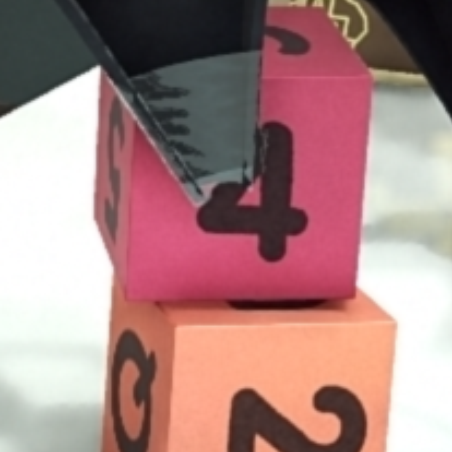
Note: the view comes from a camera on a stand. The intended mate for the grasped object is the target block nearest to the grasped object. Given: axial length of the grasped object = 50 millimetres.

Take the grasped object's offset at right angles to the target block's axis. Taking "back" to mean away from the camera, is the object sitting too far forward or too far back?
too far back
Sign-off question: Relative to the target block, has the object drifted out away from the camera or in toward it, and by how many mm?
Out away from the camera, 7.9 mm
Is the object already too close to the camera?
No
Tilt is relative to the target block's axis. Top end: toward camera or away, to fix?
away
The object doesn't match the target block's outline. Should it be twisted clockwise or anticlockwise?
anticlockwise
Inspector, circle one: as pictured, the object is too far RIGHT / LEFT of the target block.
Left
